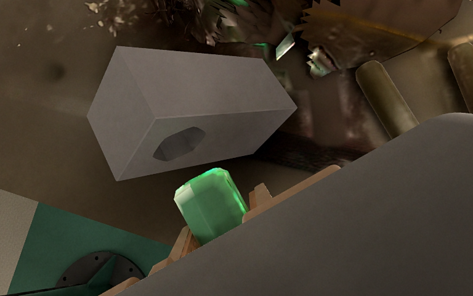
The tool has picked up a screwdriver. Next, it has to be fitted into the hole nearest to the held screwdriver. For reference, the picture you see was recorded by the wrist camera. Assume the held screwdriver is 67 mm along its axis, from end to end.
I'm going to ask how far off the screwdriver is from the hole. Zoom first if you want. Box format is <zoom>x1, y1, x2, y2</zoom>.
<zoom>110, 60, 260, 210</zoom>
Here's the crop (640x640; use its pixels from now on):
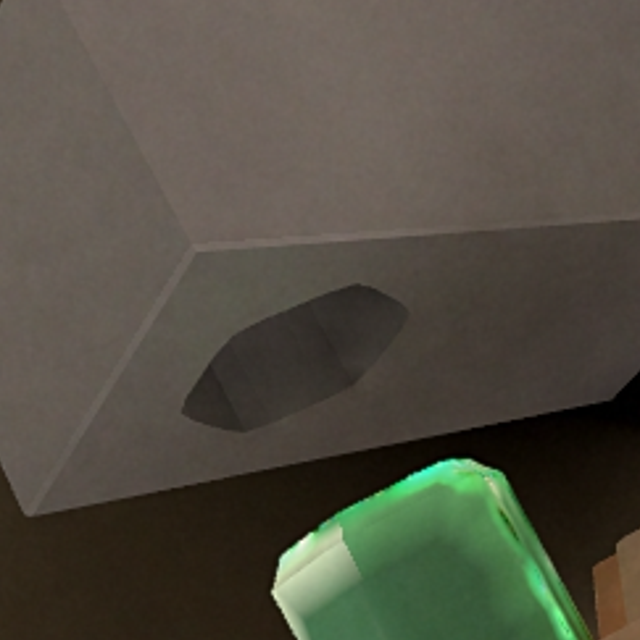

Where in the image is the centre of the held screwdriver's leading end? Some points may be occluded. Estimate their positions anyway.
[373, 499]

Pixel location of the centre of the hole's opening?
[298, 361]

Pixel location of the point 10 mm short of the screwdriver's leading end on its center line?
[423, 592]

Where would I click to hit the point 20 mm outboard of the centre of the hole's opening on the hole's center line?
[388, 525]

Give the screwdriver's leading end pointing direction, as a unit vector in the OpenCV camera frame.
[-0.48, -0.86, 0.15]

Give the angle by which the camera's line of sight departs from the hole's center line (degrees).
65

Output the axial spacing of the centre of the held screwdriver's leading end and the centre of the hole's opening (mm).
18

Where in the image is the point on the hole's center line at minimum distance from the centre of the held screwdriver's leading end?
[381, 511]

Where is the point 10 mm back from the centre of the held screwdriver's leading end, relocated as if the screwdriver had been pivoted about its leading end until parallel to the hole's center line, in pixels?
[422, 588]

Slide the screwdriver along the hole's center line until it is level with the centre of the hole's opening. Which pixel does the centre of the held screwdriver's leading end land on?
[289, 346]

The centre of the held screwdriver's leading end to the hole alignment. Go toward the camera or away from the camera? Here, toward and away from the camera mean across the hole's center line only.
away

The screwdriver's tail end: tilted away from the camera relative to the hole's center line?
yes

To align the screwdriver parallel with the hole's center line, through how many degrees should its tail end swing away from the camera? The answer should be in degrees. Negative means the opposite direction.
-11

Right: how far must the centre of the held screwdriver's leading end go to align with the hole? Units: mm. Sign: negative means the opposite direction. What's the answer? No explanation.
0
